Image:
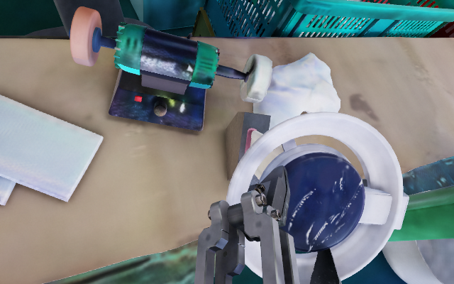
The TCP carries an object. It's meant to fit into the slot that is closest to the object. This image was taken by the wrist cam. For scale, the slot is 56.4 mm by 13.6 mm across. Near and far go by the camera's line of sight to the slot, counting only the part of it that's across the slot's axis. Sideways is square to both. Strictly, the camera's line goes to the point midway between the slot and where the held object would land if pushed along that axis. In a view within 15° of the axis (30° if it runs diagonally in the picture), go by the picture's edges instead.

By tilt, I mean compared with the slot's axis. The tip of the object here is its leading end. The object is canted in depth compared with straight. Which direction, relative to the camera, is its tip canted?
Away from the camera
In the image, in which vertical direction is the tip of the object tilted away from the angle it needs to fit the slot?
Up
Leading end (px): (252, 148)
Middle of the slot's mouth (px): (249, 148)
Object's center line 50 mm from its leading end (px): (261, 156)
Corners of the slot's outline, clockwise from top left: (248, 129), (256, 130), (251, 167), (243, 166)
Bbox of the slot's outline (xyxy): [243, 129, 256, 167]
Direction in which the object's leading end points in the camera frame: [-0.14, -0.18, 0.97]
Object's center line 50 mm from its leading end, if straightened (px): (266, 154)
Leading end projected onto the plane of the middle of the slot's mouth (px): (249, 147)
